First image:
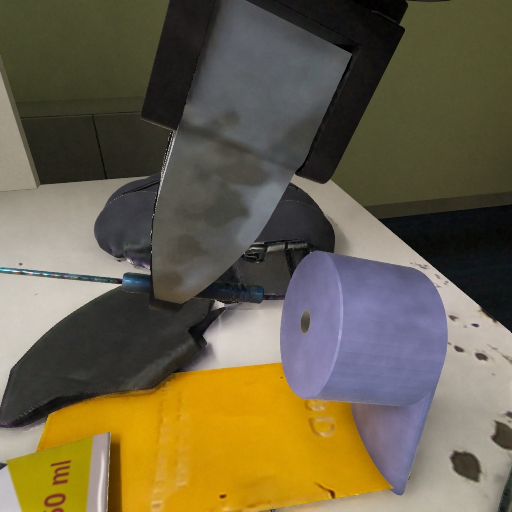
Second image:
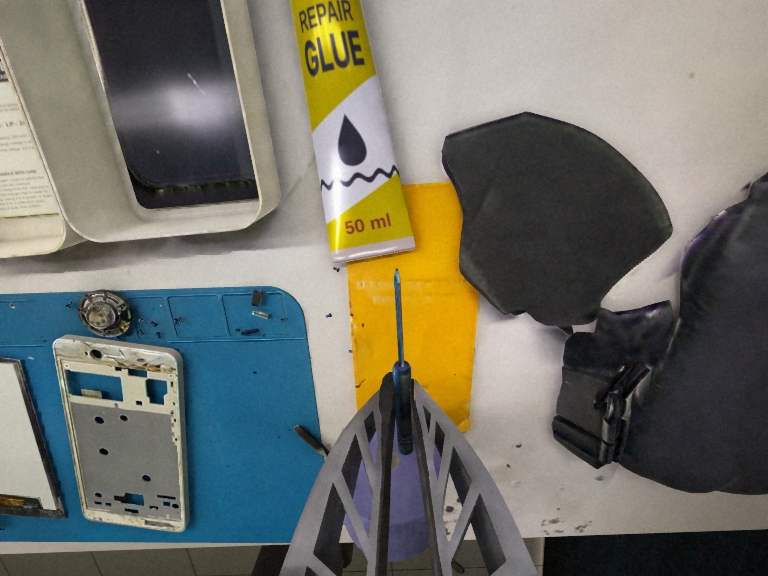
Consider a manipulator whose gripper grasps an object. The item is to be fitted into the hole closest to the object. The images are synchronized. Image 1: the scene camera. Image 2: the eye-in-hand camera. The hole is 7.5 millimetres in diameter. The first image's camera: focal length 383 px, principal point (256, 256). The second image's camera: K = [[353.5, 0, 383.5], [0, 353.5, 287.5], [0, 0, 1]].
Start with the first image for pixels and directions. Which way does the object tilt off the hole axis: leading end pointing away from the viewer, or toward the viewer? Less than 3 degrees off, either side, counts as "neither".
neither
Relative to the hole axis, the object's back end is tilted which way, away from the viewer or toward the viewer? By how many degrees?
away, 0.8 degrees
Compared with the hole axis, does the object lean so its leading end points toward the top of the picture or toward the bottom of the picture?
up
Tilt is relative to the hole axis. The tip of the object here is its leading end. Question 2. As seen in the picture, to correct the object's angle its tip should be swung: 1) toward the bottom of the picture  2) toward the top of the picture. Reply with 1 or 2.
1
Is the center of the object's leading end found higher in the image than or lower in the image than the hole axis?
higher
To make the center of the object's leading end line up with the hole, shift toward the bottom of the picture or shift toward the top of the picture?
down
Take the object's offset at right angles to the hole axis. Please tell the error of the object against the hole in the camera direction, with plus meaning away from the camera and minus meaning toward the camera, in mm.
+3.6 mm
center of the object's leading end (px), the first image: (261, 294)
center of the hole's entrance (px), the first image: (305, 321)
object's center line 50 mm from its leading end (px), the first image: (105, 279)
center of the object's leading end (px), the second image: (405, 448)
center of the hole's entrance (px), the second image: (389, 460)
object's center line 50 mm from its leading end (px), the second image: (400, 353)
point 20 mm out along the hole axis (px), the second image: (387, 433)
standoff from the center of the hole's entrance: 15.4 mm
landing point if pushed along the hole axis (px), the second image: (406, 469)
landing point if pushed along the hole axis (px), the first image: (303, 300)
